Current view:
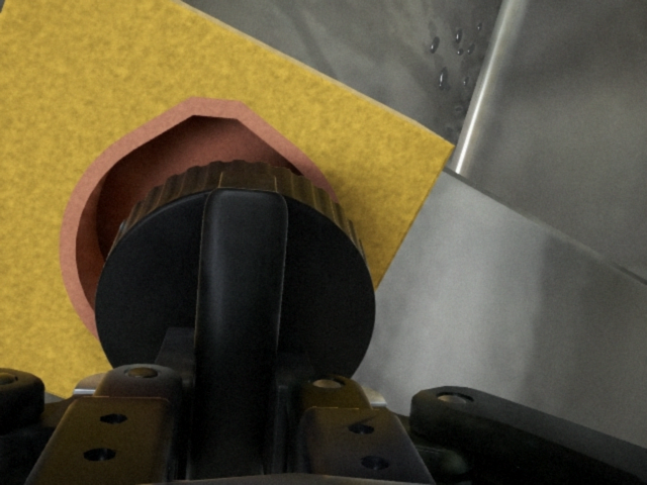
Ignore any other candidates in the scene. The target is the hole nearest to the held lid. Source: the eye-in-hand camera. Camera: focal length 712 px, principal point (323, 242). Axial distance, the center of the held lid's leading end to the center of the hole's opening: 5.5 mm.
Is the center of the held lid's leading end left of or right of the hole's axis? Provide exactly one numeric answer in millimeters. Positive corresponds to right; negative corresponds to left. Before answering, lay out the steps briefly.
Leading end at (240, 281), hole at (206, 257)
Gap along the axis ≈ 5.5 mm
Pushed straight in, it lands at (240, 274)
Its miss has a component of 34.4 px right
Scale that way ≈ 3.66 px/mm
Offset = 34.4 / 3.66 = 9.4 mm
Final answer: 9.4
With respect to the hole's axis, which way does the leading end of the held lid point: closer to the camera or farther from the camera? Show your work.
If it were straight, the held lid would be seen about 21° from end-on
It's seen about 27° from end-on
Its rear end leans 27 - 21 = 6° farther from the camera, so its leading end points closer to the camera
Final answer: closer
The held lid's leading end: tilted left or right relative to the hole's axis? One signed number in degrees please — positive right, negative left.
1
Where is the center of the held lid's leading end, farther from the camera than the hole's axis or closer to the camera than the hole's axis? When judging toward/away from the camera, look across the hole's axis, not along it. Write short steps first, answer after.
Leading end at (240, 281), hole at (206, 257)
Gap along the axis ≈ 5.5 mm
Pushed straight in, it lands at (240, 274)
Its miss has a component of 15.0 px farther from the camera
Scale that way ≈ 3.41 px/mm
Offset = 15.0 / 3.41 = 4.4 mm
Final answer: farther
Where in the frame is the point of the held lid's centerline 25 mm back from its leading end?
(237, 329)
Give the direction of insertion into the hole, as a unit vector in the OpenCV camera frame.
[-0.11, -0.31, 0.95]
